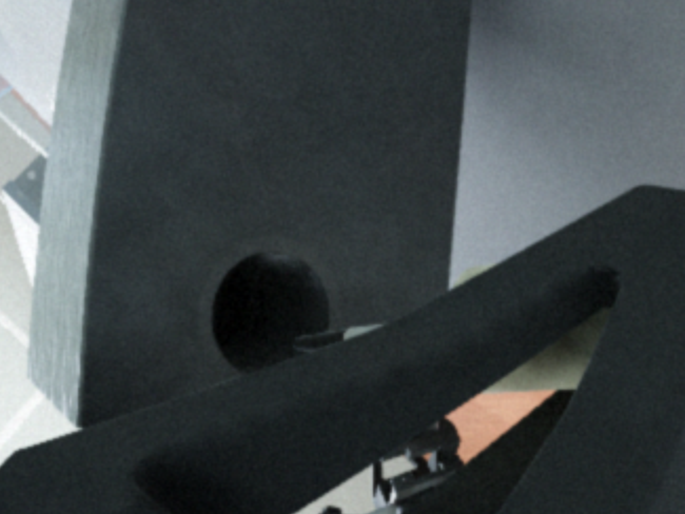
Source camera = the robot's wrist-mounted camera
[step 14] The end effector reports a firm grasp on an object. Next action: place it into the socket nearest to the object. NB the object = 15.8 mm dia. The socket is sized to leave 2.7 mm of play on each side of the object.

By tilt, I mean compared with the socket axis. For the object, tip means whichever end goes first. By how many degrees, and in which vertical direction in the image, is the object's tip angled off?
12° down
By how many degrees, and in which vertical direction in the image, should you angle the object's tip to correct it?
12° up
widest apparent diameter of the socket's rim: 130 px
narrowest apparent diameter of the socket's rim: 117 px
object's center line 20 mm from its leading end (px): [409, 336]
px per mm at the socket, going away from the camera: 5.6
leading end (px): [296, 344]
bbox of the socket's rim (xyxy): [212, 251, 329, 380]
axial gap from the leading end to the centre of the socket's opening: 17.5 mm
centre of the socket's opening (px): [272, 316]
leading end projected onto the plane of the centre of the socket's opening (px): [249, 331]
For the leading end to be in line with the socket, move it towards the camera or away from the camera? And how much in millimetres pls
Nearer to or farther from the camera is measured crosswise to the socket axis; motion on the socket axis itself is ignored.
3.4 mm away
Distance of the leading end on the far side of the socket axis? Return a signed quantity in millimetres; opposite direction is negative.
-3.4
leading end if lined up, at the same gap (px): [322, 326]
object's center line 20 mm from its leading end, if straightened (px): [368, 361]
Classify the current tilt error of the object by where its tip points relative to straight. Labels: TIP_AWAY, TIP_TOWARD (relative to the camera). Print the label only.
TIP_TOWARD
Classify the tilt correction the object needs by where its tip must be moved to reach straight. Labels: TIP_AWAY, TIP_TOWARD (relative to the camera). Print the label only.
TIP_AWAY
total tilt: 23°
